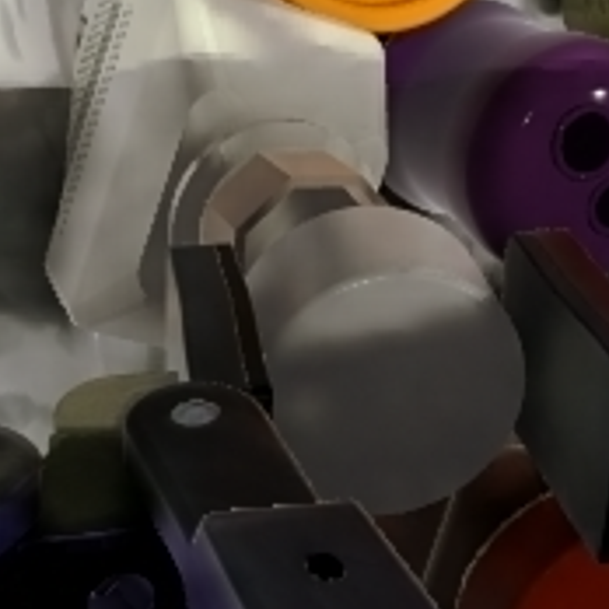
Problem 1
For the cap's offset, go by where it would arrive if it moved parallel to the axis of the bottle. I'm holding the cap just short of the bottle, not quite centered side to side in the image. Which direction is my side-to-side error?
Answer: Leftward.
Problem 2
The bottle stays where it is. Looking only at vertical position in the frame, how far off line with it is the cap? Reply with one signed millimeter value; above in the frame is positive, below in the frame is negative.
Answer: -1 mm
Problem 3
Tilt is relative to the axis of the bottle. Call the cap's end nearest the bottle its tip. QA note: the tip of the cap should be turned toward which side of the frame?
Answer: Left
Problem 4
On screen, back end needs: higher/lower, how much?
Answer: Higher, 5°
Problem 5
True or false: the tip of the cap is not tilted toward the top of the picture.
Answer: False
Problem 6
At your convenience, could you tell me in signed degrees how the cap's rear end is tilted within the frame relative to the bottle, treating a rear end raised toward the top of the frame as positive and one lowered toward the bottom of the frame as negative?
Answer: -5°
